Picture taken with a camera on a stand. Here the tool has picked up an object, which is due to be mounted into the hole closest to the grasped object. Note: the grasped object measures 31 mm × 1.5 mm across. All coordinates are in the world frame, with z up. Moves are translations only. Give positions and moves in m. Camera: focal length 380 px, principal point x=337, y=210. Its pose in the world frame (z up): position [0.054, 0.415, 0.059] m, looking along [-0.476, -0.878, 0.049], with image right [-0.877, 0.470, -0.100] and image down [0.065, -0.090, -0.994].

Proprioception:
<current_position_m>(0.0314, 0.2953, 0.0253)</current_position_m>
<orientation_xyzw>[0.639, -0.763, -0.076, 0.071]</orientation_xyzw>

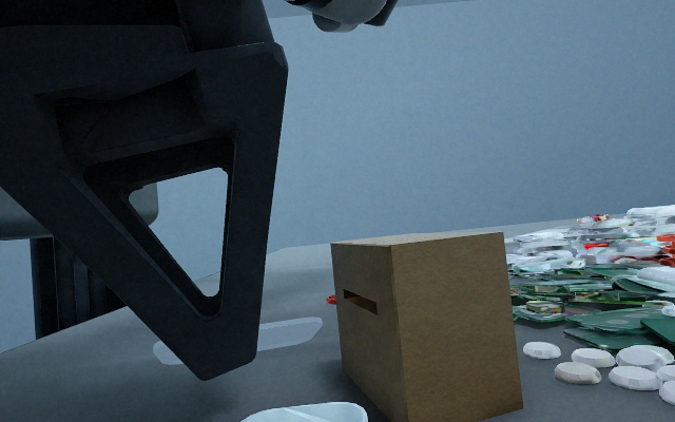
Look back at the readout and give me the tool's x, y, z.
(0.0314, 0.2953, 0.0253)
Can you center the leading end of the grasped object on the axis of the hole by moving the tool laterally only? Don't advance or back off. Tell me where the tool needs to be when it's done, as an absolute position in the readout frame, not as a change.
(0.0305, 0.2908, 0.0316)
